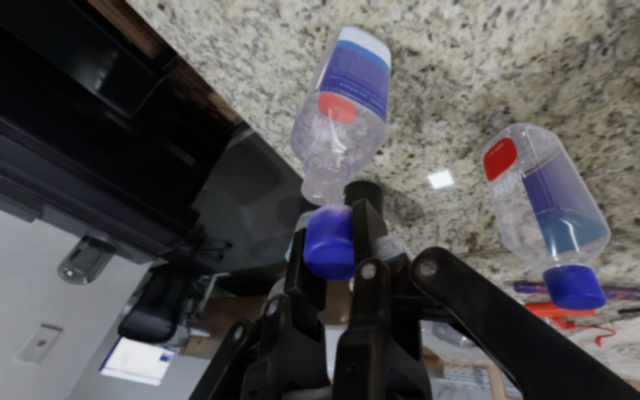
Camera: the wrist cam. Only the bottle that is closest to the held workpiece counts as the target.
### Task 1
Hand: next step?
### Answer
Tilt the held workpiece's back end 6° to the left and 14° further from the camera, pivoting on its leading end. Shift the held workpiece 12.2 mm to the left and 6.6 mm further from the camera. Then guide it straight on.
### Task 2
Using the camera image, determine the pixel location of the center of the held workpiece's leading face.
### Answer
[336, 226]
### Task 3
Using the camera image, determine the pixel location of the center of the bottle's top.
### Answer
[321, 193]
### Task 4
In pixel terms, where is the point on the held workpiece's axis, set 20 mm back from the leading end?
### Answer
[336, 257]
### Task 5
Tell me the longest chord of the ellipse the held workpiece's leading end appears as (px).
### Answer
60 px
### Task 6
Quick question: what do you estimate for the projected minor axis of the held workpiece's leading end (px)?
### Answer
43 px
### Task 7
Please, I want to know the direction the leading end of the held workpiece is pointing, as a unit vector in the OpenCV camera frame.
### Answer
[0.07, -0.61, 0.79]
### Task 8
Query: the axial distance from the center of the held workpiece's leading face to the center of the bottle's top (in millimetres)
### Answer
24.9 mm
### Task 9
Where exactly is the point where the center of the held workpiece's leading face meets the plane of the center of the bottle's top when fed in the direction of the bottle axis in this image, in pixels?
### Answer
[343, 190]
